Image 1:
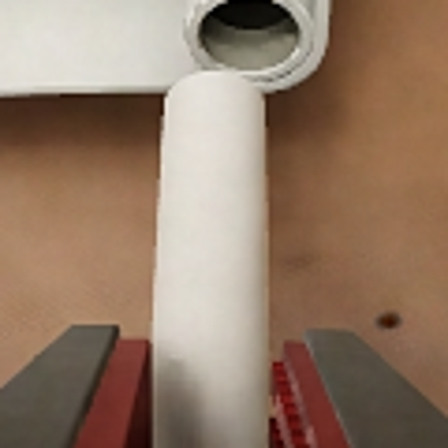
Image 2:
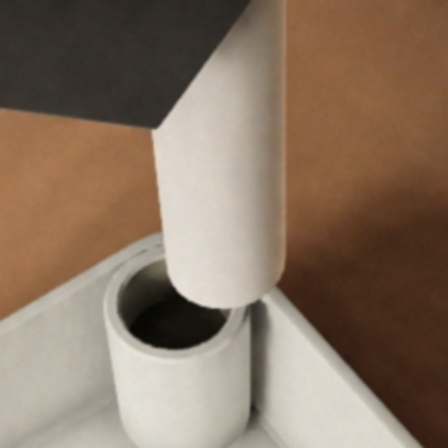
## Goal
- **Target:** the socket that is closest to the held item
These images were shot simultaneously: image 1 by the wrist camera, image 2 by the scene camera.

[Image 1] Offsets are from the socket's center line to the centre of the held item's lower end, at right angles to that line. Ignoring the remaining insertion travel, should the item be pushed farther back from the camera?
No.
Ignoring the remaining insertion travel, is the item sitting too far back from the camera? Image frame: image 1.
Yes.
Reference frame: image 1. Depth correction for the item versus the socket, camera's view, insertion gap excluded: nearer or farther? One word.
nearer
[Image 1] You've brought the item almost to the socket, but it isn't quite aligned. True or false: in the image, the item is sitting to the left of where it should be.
True
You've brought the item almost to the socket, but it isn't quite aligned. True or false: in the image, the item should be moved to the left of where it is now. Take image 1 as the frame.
False
